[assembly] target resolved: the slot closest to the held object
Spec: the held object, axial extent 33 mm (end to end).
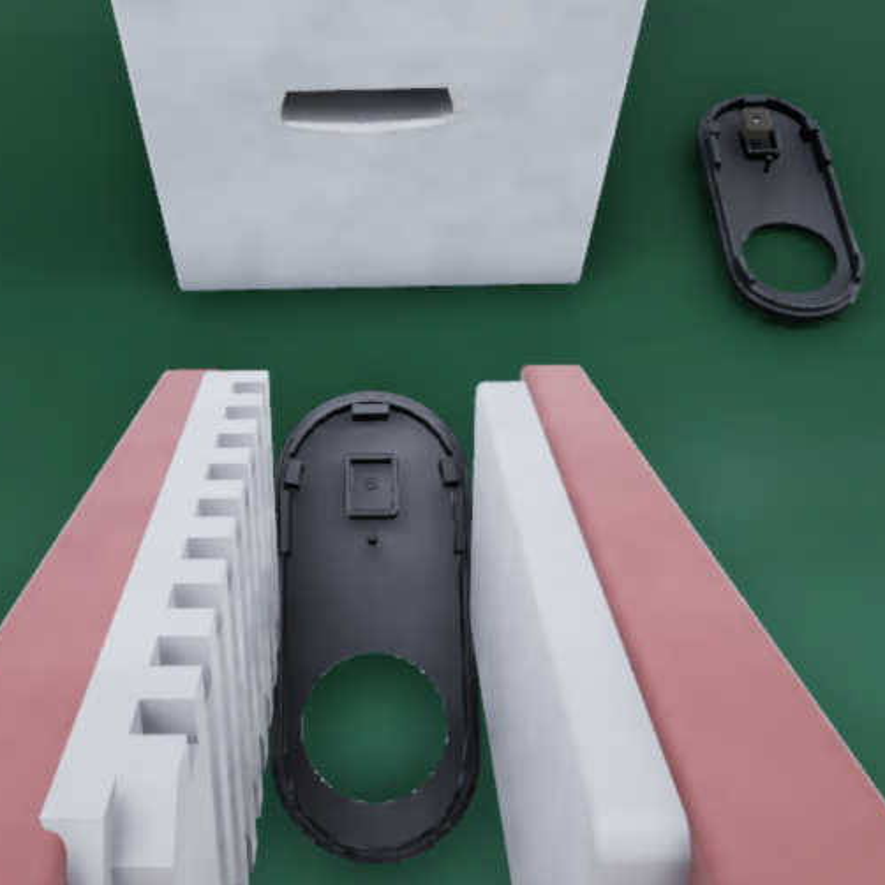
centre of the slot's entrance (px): (366, 111)
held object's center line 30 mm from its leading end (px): (375, 821)
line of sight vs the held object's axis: 74.3°
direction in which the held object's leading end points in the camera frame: [-0.01, -0.97, 0.23]
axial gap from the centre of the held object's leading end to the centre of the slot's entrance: 33 mm
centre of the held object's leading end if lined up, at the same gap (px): (372, 414)
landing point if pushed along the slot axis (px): (364, 82)
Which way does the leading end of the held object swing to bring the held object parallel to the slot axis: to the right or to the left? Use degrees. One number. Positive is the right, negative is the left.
-0.3
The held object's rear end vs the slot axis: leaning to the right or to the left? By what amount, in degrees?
left, 0.3°
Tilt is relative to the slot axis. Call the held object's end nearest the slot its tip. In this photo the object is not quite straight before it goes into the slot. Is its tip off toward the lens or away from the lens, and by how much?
Toward the lens, 17.9°
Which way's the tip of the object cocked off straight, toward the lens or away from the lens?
Toward
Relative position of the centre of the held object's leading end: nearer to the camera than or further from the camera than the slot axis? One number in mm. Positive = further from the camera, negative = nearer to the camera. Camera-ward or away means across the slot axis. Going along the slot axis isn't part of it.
-3
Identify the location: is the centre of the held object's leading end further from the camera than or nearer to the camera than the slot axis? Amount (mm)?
nearer, 3 mm
